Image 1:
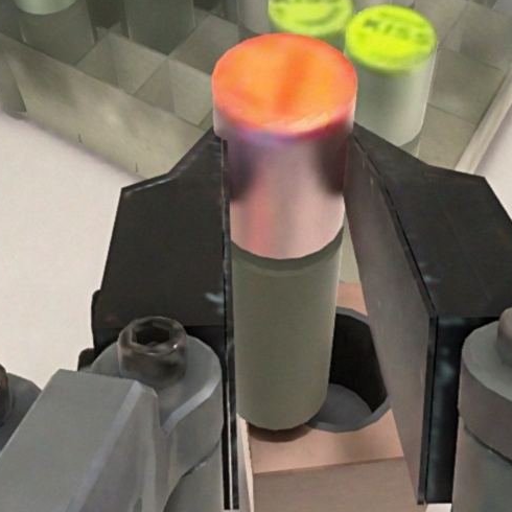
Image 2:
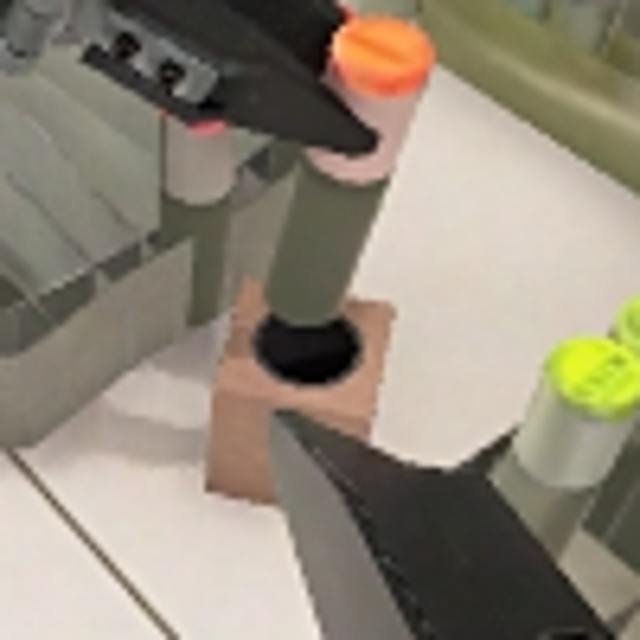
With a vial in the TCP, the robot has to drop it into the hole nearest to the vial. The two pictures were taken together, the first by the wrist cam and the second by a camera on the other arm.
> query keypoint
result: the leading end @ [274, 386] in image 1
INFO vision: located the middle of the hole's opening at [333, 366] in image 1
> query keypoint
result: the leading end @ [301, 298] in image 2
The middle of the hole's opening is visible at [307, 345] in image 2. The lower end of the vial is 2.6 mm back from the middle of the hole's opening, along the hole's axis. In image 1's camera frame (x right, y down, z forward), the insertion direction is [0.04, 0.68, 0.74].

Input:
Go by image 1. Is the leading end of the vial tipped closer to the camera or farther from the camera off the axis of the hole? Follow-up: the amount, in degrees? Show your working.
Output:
Leading end at [274, 386]
50 mm back along its center line: [280, 212]
If it were straight, that would be at [276, 241]
The difference has a component of 31.1 px farther from the camera
At about 5.5 px/mm, that's 31.1 / 5.5 = 5.7 mm
Its back end leans asin(5.7 / 50) = 7° that way, so its leading end points closer to the camera
So: 7° closer
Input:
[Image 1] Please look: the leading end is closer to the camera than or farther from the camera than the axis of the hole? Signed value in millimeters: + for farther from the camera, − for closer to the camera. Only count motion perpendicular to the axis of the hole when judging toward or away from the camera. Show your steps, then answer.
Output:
Image 1: leading end at [274, 386], hole at [333, 366]
Image 2: leading end at [301, 298], hole at [307, 345]
Let g be the gap along the axis, d the offset away from image 1's camera, and s the offset to the right in image 1
s ≈ -11.1 mm
In image 1 it looks -5.4 mm out along the axis: 0.44 g + 0.9 d + 0.06 s = -5.4
In image 2 it looks 11.2 mm out along the axis: 0.64 g - 0.21 d - 0.74 s = 11.2
Solving: g = 2.5 mm, d = -6.5 mm
So: -6.5
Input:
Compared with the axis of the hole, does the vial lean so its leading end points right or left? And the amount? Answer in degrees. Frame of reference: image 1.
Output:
0°
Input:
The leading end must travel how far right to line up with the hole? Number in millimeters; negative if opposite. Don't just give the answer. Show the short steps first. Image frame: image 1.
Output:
Leading end at [274, 386], hole at [333, 366]
Gap along the axis ≈ 2.6 mm
Pushed straight in, it lands at [274, 391]
Its miss has a component of 57.0 px left
Scale that way ≈ 5.16 px/mm
Offset = 57.0 / 5.16 = 11.0 mm
So: 11.0
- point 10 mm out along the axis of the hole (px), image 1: [336, 342]
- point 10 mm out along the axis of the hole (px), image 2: [312, 318]
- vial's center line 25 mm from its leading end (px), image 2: [324, 230]
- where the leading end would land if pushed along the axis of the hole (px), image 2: [300, 305]
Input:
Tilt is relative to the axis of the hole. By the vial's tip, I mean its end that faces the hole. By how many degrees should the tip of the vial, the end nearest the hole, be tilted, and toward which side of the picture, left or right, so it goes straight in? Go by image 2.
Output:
6° to the right
